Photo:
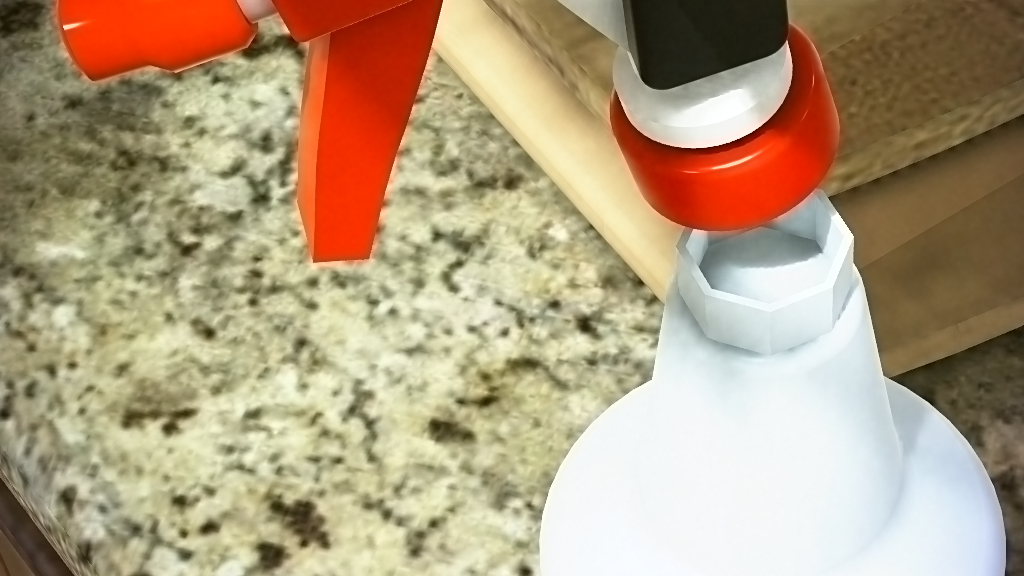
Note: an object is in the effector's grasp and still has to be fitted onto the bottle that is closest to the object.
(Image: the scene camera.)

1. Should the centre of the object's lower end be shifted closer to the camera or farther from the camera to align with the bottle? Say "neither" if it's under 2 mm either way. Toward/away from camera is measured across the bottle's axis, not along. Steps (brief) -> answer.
Lower end at (734, 142), bottle at (764, 241)
Gap along the axis ≈ 13.3 mm
Pushed straight on, it lands at (735, 197)
Its miss has a component of 44.3 px farther from the camera
Scale that way ≈ 4.91 px/mm
Offset = 44.3 / 4.91 = 9.0 mm
Answer: Closer
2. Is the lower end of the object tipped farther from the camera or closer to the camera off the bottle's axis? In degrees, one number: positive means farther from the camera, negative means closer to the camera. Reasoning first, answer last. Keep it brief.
Lower end at (734, 142)
10 mm back along its center line: (719, 104)
If it were straight, that would be at (732, 99)
The difference has a component of 3.7 px closer to the camera
At about 4.92 px/mm, that's 3.7 / 4.92 = 0.8 mm
Its back end leans asin(0.8 / 10) = 5° that way, so its lower end points farther from the camera
Answer: 5
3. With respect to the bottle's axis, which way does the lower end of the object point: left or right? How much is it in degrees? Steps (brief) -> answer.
Lower end at (734, 142)
10 mm back along its center line: (719, 104)
If it were straight, that would be at (732, 99)
The difference has a component of 13.2 px left
At about 6.61 px/mm, that's 13.2 / 6.61 = 2.0 mm
Its back end leans asin(2.0 / 10) = 12° that way, so its lower end points right
Answer: Right, 12°
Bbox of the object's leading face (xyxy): [631, 57, 839, 231]
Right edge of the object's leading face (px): (839, 126)
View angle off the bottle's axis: 39°
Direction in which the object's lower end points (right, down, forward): [0.29, 0.53, 0.80]
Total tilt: 12°
